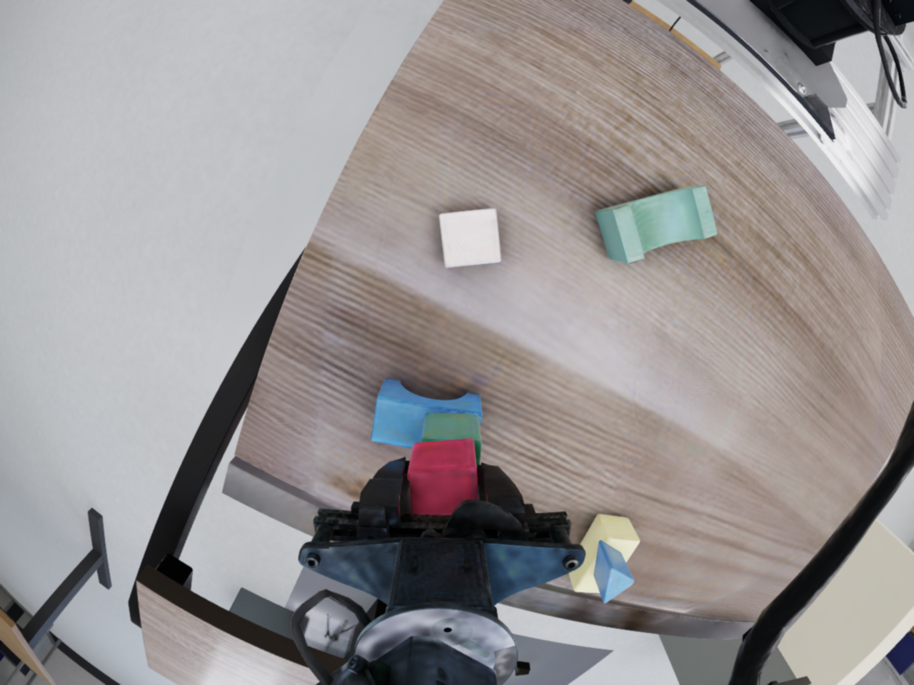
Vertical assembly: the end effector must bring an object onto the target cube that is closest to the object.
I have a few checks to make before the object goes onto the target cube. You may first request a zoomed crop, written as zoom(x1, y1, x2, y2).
zoom(380, 410, 510, 540)
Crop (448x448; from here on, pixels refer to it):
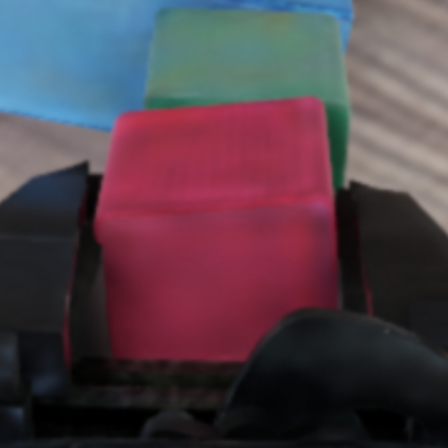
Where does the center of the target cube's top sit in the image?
[243, 187]
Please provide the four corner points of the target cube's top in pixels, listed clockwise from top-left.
[141, 94], [353, 102], [339, 271], [140, 264]
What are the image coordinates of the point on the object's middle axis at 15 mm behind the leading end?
[225, 248]
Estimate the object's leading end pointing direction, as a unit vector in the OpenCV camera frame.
[-0.02, -0.21, 0.98]
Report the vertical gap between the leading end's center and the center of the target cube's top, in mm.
1.6
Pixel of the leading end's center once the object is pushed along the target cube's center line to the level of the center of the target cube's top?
[226, 188]
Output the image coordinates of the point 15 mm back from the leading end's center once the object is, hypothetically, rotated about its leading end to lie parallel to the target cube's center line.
[223, 254]
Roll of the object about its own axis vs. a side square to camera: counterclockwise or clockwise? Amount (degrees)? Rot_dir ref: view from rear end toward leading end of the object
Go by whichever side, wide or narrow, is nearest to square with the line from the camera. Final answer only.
6° counterclockwise
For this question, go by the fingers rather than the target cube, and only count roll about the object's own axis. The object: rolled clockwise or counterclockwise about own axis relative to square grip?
Counterclockwise
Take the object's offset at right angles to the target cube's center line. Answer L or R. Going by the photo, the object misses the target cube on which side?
L
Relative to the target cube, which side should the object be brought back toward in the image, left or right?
Right
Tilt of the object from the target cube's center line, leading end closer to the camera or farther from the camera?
Farther
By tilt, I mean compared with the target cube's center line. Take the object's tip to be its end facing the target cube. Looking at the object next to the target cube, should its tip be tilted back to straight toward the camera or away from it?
Its tip should be tilted back toward the camera.
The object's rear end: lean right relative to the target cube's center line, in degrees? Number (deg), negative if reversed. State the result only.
+1
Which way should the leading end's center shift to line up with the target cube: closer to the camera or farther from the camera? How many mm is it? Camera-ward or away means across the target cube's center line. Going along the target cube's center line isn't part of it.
0.2 mm closer
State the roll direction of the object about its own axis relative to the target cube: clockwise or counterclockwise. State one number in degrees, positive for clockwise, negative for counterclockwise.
-6
